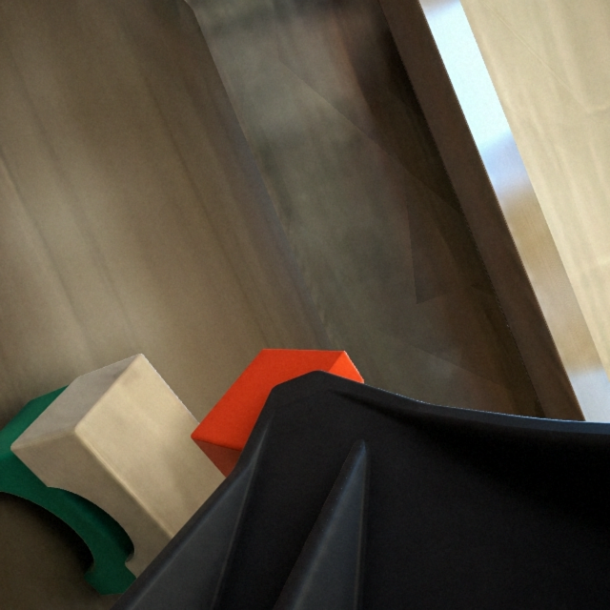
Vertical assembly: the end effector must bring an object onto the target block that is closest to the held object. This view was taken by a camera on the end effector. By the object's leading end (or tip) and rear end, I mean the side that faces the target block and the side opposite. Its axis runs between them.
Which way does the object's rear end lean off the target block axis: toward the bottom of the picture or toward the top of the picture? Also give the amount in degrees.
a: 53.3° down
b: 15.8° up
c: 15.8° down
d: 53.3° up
c
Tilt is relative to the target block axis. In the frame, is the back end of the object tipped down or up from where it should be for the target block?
down
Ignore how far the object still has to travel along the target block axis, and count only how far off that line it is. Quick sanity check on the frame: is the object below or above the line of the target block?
Below
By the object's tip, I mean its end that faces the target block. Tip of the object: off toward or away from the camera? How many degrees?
Away, 13.8°
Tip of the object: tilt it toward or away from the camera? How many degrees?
Toward, 13.8°
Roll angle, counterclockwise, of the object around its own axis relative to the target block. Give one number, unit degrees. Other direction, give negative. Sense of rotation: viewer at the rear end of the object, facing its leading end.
3.2
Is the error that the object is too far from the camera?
Yes
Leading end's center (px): (291,469)
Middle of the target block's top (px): (185,472)
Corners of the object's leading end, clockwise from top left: (263,346), (370,494), (318,586), (188,436)
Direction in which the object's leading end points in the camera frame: [-0.68, 0.06, 0.73]
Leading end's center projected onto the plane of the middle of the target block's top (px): (226,483)
